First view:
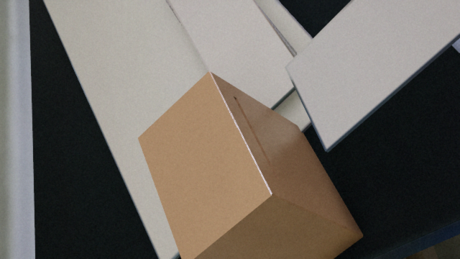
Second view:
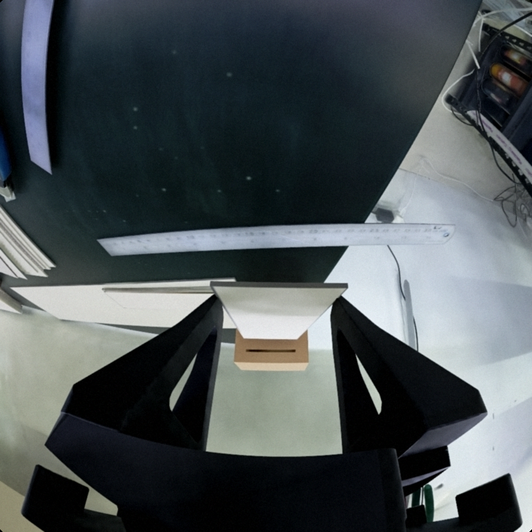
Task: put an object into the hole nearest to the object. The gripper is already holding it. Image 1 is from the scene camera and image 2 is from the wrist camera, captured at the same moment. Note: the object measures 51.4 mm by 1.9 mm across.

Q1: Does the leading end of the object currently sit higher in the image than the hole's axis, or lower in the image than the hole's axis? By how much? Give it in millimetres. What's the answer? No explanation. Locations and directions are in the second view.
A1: Higher, 7 mm
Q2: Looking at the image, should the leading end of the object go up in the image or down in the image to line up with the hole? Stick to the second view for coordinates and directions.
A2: Down
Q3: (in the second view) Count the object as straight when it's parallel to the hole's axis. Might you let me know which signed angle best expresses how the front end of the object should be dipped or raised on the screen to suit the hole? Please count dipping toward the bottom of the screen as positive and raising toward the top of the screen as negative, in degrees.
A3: +9.2°
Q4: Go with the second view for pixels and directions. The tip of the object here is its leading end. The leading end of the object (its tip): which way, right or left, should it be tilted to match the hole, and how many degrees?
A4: Right, 3.8°
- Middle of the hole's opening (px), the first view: [255, 135]
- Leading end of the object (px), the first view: [304, 108]
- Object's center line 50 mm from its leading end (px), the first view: [386, 31]
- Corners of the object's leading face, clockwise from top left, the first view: [283, 68], [286, 69], [328, 152], [325, 151]
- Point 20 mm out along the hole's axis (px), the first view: [287, 107]
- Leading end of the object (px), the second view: [270, 338]
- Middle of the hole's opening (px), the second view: [270, 350]
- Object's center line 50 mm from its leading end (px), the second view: [271, 330]
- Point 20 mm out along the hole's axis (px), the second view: [269, 346]
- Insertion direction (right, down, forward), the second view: [0.06, 0.53, 0.85]
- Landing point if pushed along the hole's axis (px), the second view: [271, 344]
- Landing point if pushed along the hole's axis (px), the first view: [264, 142]
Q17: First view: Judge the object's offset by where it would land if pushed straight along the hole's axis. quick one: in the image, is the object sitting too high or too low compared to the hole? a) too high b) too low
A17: b
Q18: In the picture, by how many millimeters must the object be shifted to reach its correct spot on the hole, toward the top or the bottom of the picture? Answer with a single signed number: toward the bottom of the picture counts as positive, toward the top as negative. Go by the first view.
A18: -5 mm
